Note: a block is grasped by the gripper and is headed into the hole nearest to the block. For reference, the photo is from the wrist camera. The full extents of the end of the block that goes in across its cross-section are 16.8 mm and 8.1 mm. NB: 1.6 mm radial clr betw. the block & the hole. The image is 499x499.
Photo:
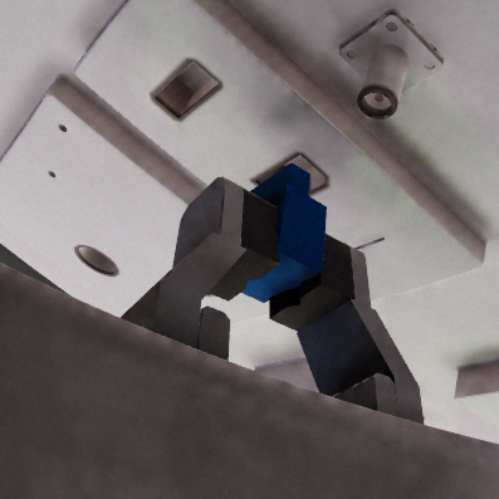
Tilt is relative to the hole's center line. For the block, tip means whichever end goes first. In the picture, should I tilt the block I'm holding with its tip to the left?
No
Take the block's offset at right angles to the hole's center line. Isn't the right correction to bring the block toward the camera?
No
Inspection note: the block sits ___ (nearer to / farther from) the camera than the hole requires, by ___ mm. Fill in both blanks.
Nearer to, 12 mm
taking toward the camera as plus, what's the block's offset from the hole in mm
+12 mm
